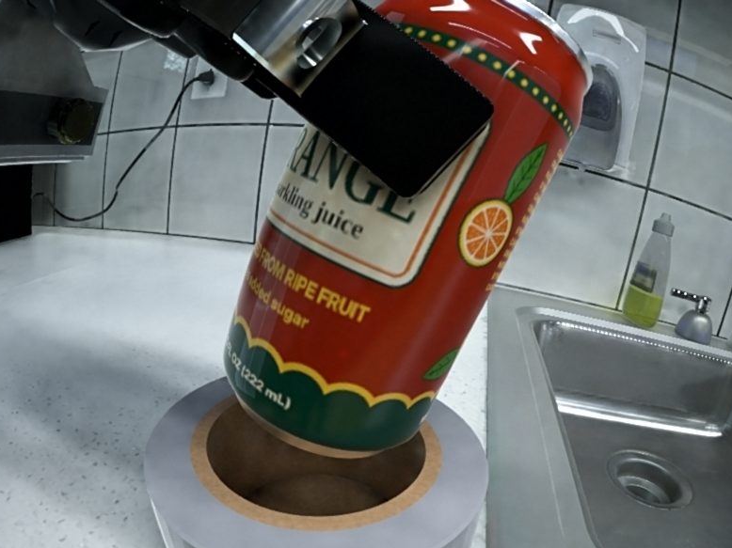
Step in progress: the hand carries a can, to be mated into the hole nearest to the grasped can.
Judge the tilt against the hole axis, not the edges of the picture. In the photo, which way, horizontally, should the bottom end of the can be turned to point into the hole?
Right
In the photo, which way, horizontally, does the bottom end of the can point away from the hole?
Left
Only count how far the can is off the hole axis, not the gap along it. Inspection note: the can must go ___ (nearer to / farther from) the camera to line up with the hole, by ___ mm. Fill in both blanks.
Nearer to, 3 mm
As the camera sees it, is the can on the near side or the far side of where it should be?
the far side
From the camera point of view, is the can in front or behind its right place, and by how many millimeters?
Behind, 3 mm
